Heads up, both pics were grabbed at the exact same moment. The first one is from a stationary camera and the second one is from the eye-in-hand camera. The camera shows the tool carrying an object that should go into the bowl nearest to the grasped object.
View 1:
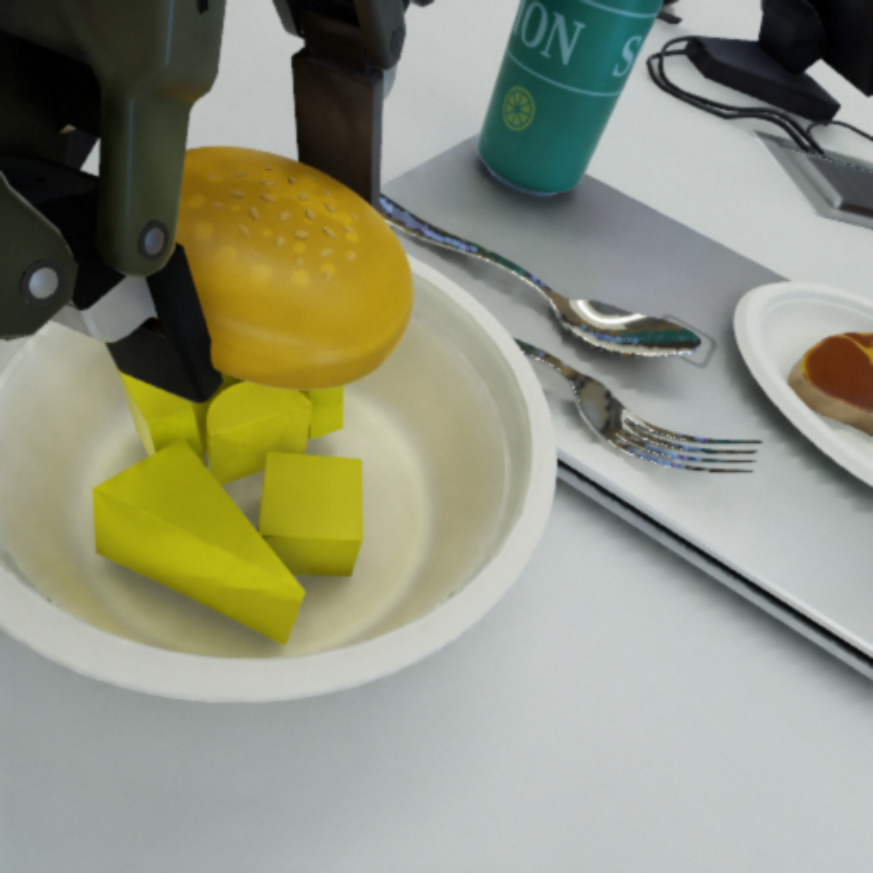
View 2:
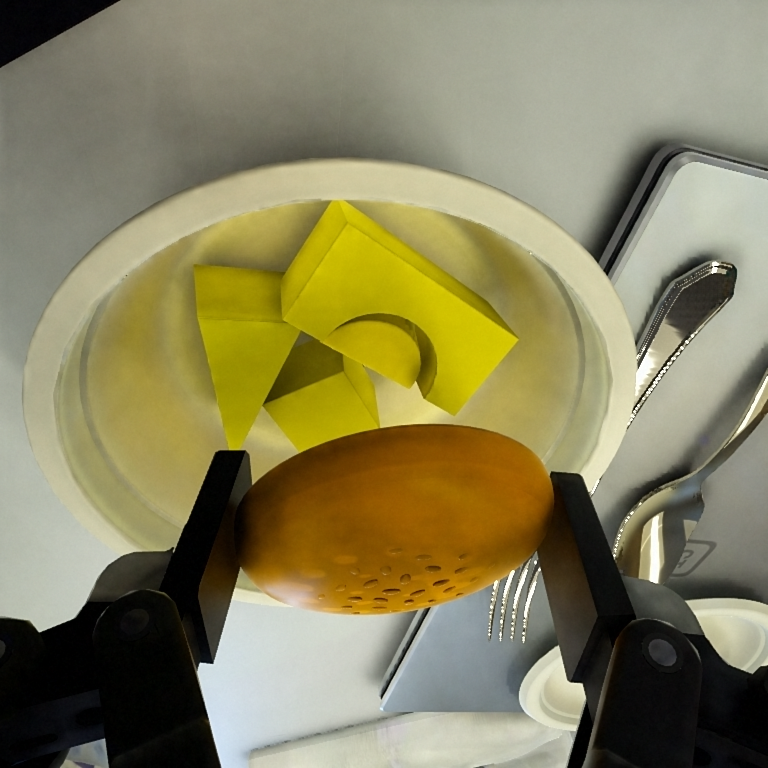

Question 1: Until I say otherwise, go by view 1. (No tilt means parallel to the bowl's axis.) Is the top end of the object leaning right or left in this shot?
Right.

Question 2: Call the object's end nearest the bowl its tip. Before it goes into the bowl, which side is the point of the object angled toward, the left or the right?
It's angled toward the left.

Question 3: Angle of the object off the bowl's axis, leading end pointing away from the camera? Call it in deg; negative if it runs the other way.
3.1

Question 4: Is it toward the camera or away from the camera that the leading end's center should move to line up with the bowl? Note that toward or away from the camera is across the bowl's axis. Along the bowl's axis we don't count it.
toward

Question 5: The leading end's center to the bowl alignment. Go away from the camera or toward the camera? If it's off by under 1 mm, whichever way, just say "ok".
toward
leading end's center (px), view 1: (273, 275)
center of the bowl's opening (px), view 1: (278, 384)
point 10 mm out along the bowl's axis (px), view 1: (280, 357)
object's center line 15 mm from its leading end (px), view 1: (289, 224)
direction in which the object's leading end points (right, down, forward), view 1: [-0.43, 0.55, 0.72]
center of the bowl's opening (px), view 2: (346, 454)
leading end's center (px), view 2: (392, 511)
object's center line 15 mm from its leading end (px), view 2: (402, 575)
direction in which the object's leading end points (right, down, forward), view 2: [-0.13, -0.77, 0.62]
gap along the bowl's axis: 25.6 mm
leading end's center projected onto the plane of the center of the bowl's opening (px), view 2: (380, 432)
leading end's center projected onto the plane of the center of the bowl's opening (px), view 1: (270, 352)

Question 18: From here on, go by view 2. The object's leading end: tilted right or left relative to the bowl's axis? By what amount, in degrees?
left, 1.4 degrees

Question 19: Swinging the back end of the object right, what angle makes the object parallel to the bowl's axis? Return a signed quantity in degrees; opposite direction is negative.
-1.4
